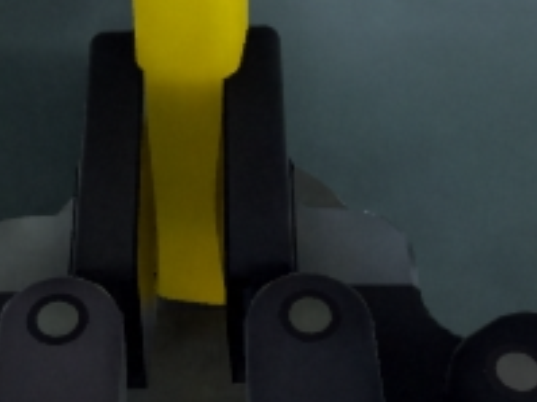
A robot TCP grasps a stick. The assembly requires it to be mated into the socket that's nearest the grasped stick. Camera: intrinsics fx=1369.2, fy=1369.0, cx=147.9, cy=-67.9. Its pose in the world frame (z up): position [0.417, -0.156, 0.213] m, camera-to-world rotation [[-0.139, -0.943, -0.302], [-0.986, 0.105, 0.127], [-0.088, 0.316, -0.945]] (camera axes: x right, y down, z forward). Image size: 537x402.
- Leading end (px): (199, 277)
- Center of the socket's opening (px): (198, 267)
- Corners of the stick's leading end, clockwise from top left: (165, 243), (248, 252), (235, 314), (148, 303)
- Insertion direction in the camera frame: [0.10, 0.80, 0.59]
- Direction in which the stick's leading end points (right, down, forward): [0.04, 0.86, 0.50]
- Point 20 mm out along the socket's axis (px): (185, 162)
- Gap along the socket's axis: 2.4 mm

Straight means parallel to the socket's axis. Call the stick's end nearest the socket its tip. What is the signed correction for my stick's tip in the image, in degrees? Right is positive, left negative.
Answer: 4°

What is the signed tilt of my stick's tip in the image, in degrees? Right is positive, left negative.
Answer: -4°

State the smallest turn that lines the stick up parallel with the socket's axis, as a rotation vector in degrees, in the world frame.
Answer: [-1, -6, 3]

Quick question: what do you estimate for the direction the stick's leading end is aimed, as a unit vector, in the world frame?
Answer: [-0.97, 0.11, -0.21]

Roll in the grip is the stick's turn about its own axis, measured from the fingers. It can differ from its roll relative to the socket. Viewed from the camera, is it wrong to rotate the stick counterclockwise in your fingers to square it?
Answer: No

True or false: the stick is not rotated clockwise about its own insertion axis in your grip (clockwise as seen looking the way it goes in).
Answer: False

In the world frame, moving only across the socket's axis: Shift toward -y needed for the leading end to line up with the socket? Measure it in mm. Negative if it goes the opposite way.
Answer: -0.4

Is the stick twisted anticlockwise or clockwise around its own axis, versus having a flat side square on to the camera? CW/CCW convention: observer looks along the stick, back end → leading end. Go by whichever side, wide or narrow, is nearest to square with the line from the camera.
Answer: Clockwise

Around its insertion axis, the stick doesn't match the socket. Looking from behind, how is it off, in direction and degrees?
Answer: Clockwise by 9°

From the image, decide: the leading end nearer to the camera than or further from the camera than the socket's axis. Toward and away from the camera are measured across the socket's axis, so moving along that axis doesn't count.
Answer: Nearer

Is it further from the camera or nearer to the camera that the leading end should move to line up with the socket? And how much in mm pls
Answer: Further, 3.7 mm

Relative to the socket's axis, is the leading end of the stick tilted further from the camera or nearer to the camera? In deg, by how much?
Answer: Nearer, 6°
